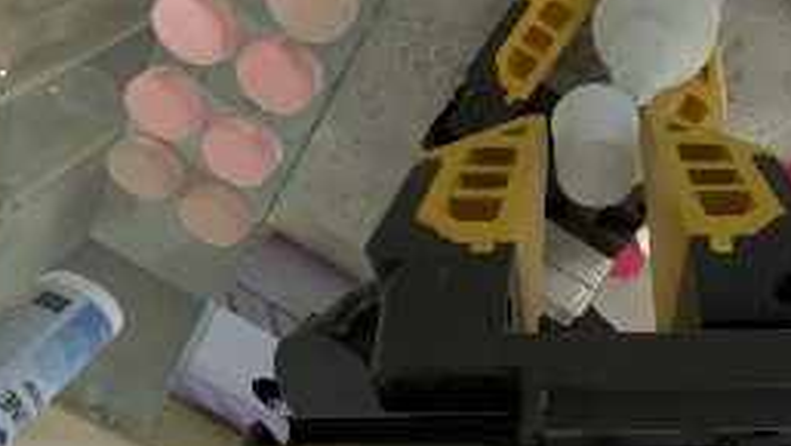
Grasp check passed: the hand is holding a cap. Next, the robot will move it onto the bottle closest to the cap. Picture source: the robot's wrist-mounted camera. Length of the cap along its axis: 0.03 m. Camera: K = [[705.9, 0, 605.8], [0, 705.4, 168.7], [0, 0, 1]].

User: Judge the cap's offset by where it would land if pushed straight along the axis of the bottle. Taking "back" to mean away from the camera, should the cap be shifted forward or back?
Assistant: forward

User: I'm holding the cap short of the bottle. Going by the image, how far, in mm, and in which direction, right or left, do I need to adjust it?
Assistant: 7.3 mm, right

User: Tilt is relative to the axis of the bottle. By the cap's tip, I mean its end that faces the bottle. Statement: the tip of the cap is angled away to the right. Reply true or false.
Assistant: false

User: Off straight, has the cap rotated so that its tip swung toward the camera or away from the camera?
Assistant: Away from the camera

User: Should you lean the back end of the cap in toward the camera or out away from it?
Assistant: away
